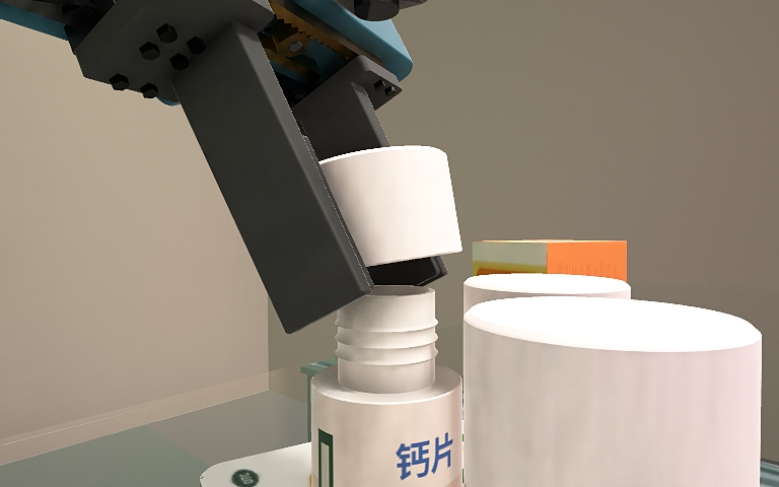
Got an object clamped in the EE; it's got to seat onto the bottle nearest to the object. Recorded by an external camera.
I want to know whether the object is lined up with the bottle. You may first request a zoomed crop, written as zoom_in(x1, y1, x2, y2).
zoom_in(220, 120, 450, 350)
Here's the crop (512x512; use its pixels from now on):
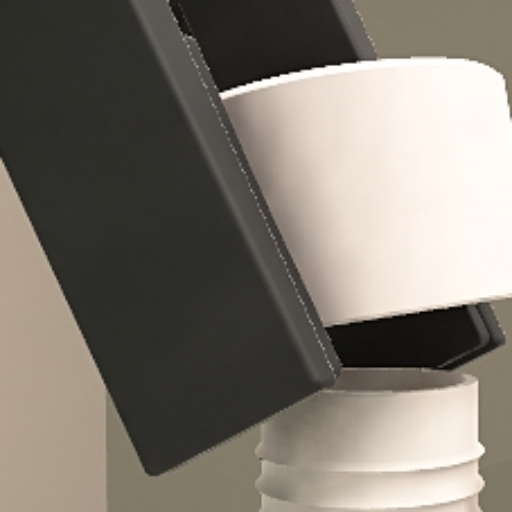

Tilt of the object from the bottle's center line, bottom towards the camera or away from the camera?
towards

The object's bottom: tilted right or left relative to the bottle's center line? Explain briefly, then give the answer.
Bottom at (371, 318)
20 mm back along its center line: (346, 155)
If it were straight, that would be at (371, 152)
The difference has a component of 24.7 px left
At about 8.28 px/mm, that's 24.7 / 8.28 = 3.0 mm
Its top leans asin(3.0 / 20) = 9° that way, so its bottom points right
Final answer: right
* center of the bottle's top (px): (369, 378)
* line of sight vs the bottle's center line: 83 deg
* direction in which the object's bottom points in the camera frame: [0.16, 0.99, -0.04]
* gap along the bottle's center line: 7.2 mm
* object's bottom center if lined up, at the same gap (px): (368, 319)
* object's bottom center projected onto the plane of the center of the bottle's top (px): (372, 378)
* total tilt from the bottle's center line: 9 deg
